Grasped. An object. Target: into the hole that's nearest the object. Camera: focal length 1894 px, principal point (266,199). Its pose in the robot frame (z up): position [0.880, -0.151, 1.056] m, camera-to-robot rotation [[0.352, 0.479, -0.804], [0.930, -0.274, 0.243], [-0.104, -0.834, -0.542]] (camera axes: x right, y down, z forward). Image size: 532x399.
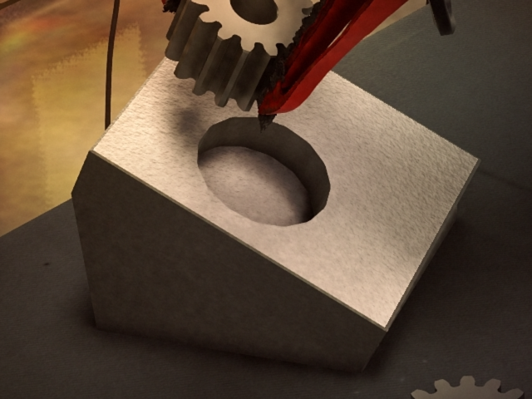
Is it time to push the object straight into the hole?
No. Shift the object 26 mm to the right and 10 mm toward the viewer. Then slide it straight in.
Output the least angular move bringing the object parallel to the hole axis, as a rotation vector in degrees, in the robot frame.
[0, 0, 0]
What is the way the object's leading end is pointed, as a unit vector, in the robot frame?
[-0.39, -0.31, -0.87]
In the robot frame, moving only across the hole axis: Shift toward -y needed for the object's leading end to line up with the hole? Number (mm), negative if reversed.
-12
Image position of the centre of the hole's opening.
(264,170)
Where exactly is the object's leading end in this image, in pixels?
(228,61)
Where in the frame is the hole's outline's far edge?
(285,126)
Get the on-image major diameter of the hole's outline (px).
141 px
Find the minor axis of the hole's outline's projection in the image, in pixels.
98 px
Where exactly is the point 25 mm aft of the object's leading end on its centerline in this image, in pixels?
(254,6)
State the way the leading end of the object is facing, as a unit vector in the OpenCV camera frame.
[-0.33, 0.62, 0.71]
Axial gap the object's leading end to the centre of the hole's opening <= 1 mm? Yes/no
no
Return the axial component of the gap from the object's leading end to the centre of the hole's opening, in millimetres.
25 mm
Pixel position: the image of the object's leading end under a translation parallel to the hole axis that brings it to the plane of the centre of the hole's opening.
(202,114)
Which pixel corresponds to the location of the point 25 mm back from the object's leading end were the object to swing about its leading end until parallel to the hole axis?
(254,6)
